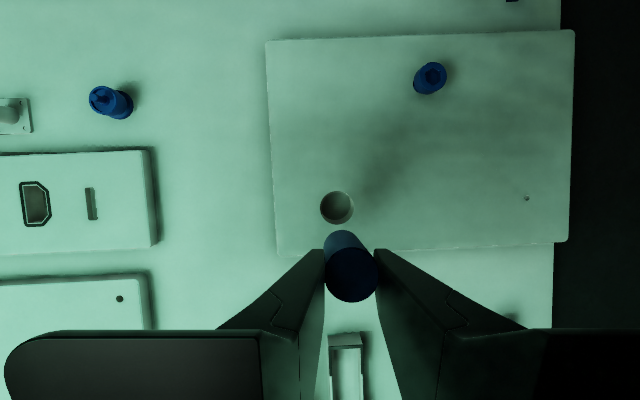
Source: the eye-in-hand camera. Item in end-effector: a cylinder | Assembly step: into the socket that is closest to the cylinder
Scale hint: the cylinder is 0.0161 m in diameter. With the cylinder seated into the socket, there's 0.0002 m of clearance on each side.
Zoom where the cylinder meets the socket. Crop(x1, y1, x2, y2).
crop(250, 150, 450, 350)
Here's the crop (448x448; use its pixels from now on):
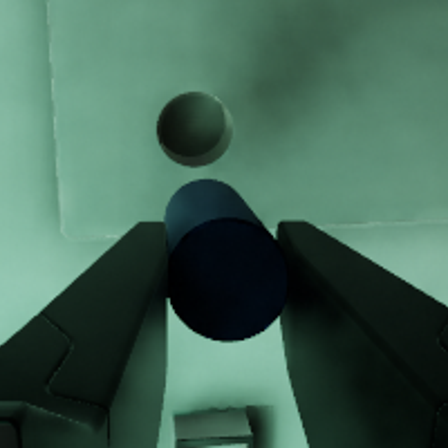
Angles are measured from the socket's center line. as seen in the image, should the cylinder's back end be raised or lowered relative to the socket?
it should be lowered.
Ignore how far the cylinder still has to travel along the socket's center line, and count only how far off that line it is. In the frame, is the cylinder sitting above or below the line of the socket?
Below
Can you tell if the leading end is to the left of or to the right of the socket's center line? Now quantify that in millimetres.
0.2 mm right
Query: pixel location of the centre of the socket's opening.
[195, 129]
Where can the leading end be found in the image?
[206, 220]
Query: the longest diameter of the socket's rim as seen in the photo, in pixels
76
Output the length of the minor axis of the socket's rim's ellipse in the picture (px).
74
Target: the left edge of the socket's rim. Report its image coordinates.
[157, 129]
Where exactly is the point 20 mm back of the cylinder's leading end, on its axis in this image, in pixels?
[213, 239]
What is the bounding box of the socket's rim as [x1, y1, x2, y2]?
[157, 91, 232, 166]
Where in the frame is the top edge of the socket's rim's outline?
[195, 91]
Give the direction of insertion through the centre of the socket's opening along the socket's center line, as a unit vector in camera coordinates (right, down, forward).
[-0.03, -0.11, 0.99]
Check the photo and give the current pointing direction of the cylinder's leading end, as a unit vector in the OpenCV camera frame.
[0.01, -0.02, 1.00]
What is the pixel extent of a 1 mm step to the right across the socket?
4.5
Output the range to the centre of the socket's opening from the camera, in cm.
17.1 cm
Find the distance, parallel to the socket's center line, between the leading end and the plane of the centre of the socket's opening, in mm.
Unclear from nearly end-on: roughly 16 to 34 mm. A side view would help.
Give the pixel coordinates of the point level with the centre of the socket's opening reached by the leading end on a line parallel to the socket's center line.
[195, 193]
